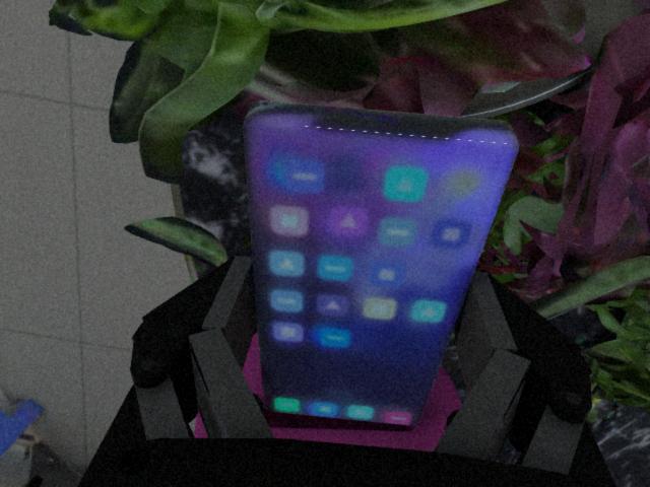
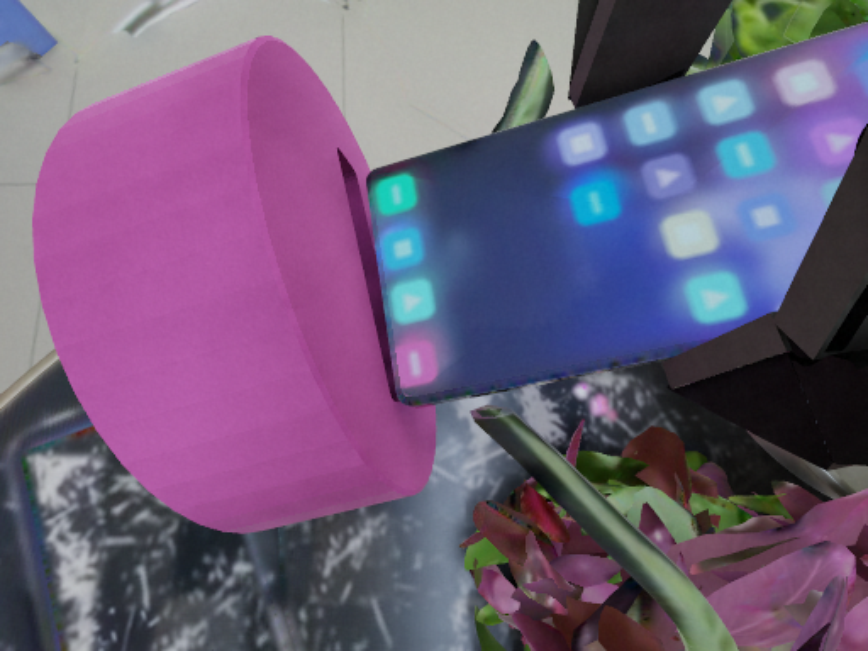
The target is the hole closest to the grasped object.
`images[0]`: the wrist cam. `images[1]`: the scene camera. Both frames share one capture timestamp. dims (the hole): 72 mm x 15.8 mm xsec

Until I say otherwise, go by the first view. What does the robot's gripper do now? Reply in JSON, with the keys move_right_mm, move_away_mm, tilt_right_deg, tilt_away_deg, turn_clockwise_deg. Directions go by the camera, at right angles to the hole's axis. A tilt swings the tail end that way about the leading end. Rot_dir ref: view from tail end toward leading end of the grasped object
{"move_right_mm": -4.8, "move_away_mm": 0.0, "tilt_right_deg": -4, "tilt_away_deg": 2, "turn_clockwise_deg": -2}
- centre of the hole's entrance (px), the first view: [330, 412]
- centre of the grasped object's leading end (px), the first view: [341, 409]
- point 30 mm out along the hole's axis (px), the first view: [329, 371]
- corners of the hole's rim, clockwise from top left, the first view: [251, 394], [411, 398], [415, 431], [245, 426]
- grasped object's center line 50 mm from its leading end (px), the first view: [350, 338]
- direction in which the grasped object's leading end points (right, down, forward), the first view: [-0.05, 0.74, 0.67]
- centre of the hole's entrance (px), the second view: [371, 272]
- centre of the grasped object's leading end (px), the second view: [384, 286]
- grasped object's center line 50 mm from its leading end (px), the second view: [572, 240]
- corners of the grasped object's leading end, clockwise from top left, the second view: [362, 172], [375, 190], [407, 407], [395, 404]
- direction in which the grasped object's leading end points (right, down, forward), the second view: [-0.96, 0.22, 0.19]
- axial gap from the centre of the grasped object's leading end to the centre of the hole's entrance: 3 mm
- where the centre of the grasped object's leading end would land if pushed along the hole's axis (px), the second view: [375, 289]
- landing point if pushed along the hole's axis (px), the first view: [341, 412]
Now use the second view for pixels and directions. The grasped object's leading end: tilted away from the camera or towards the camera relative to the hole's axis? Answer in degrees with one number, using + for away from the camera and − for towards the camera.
3
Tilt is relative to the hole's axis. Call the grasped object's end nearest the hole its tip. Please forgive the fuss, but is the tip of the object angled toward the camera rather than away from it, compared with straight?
No
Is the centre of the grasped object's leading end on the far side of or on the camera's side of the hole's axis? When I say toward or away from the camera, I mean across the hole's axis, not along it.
camera's side
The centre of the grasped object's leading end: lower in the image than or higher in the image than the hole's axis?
lower
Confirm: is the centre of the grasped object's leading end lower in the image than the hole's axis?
yes
